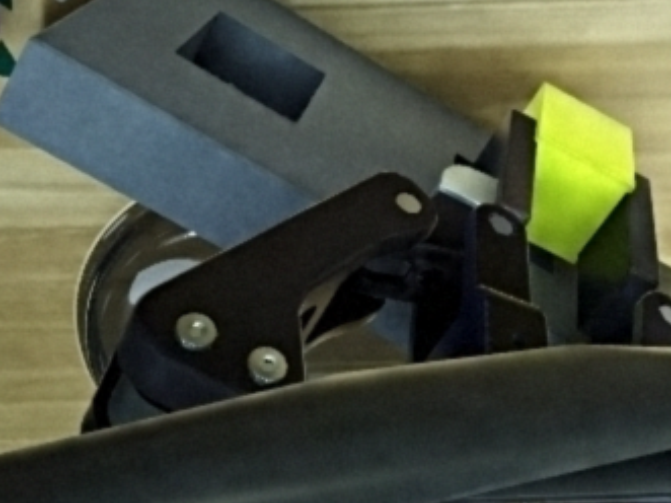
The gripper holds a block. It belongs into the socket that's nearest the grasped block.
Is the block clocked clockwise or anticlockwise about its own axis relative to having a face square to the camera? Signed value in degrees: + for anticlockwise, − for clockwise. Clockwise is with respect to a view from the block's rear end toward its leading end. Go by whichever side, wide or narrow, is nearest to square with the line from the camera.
17

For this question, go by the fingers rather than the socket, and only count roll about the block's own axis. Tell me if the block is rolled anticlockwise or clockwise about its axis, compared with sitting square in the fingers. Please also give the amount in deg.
Clockwise, 2°

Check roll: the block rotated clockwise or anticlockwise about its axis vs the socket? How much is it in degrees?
0°

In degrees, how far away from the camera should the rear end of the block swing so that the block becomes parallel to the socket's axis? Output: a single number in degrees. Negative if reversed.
8

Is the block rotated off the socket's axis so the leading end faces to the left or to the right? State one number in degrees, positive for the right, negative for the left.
2

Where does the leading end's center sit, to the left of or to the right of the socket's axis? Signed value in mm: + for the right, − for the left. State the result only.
5

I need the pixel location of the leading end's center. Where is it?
(531, 209)

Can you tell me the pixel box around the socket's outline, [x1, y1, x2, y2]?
[445, 152, 553, 275]

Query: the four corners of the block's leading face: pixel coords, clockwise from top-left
(492, 157), (576, 202), (574, 265), (480, 217)

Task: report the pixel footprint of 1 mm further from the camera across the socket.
1.7

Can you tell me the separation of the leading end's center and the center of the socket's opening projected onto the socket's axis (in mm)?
5 mm

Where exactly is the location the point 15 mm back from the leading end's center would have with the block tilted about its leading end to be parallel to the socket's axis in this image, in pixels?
(566, 164)

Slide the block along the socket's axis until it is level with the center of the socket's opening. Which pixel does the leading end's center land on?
(519, 224)

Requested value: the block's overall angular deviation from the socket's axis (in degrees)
8°
